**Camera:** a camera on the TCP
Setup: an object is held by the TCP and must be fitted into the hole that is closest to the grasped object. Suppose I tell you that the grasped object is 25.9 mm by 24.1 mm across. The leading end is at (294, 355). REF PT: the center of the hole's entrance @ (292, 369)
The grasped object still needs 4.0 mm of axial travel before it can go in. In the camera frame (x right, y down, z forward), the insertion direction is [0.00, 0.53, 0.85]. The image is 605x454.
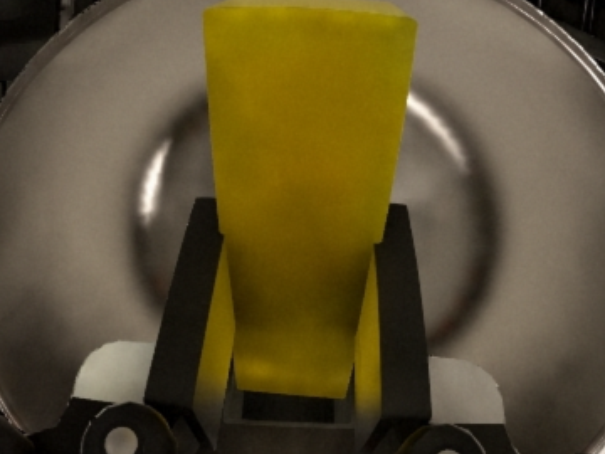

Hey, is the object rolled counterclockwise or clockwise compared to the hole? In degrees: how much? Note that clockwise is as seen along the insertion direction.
3.2 deg clockwise
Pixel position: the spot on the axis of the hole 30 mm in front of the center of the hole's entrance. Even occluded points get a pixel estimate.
(297, 304)
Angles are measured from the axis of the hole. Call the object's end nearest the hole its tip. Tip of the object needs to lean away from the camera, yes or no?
Yes
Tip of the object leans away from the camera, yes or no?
No
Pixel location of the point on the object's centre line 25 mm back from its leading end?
(299, 283)
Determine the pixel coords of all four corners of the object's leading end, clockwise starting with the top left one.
(251, 316), (345, 324), (345, 400), (236, 390)
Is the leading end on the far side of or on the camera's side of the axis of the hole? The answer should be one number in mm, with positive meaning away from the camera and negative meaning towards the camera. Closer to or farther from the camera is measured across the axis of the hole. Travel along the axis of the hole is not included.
2.0
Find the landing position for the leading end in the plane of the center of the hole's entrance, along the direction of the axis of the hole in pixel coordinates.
(294, 362)
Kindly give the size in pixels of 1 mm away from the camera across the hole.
3.5
